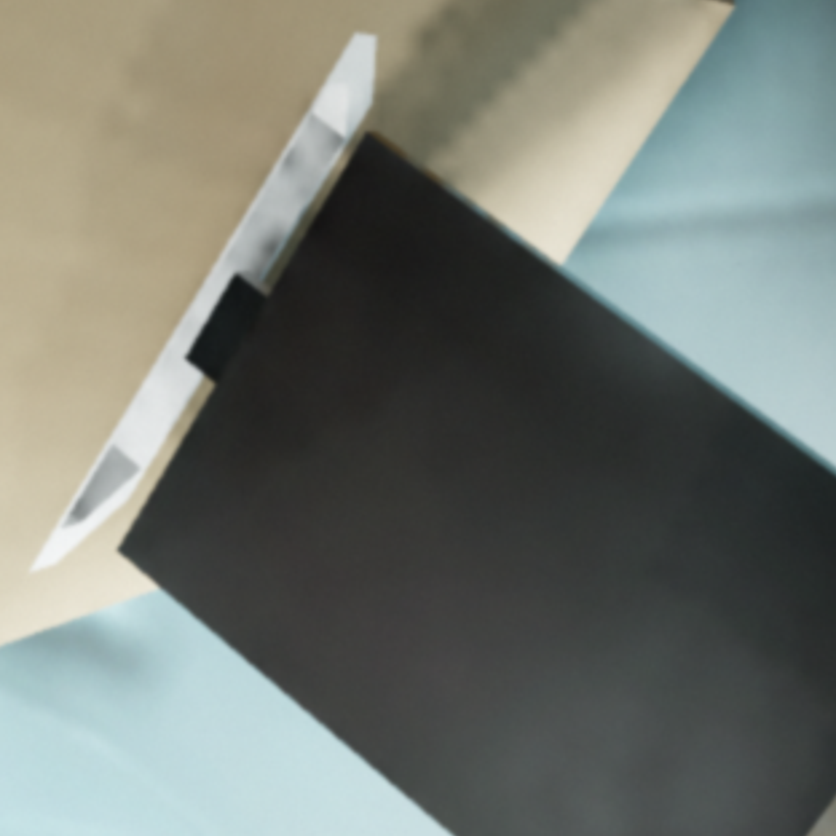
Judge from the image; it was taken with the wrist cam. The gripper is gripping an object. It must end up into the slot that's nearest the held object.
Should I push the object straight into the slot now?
Yes. It's lined up and straight, so slide it straight in.
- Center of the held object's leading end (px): [216, 314]
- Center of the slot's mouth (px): [215, 311]
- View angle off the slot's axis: 69 degrees
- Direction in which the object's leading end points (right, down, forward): [-0.76, -0.58, 0.28]
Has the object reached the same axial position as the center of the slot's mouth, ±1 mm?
Yes
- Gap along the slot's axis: 0 mm
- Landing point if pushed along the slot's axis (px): [214, 313]
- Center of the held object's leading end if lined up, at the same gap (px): [217, 313]
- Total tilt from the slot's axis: 1 degree
